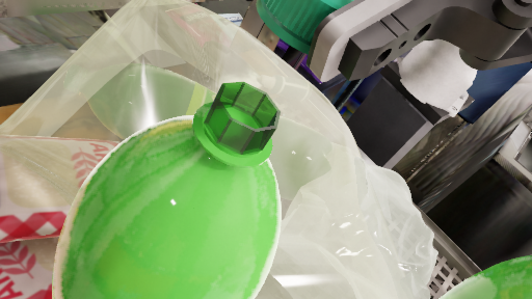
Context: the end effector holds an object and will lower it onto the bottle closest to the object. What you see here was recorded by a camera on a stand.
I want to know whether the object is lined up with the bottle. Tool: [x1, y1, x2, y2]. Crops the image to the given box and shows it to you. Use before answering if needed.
[170, 0, 370, 200]
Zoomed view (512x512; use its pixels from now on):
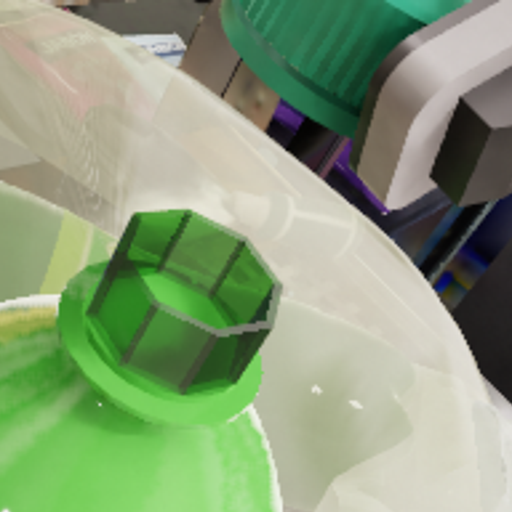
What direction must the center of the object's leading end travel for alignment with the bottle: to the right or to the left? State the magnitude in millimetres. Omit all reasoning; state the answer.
Left, 1.2 mm
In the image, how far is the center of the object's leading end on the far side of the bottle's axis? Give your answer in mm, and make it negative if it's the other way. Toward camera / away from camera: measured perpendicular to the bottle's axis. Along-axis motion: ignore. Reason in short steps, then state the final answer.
Bottom at (332, 65), bottle at (202, 269)
Gap along the axis ≈ 35.3 mm
Pushed straight on, it lands at (215, 263)
Its miss has a component of 11.3 px further from the camera
Scale that way ≈ 4.15 px/mm
Offset = 11.3 / 4.15 = 2.7 mm
Answer: +2.7
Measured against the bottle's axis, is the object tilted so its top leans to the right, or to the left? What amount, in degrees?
Right, 2°
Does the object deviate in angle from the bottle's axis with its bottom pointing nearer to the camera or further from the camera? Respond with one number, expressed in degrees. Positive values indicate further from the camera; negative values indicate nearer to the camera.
-2
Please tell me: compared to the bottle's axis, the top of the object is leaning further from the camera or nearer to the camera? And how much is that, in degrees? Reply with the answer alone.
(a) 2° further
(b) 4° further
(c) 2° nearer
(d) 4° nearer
a
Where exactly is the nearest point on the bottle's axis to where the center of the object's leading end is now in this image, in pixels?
(319, 69)
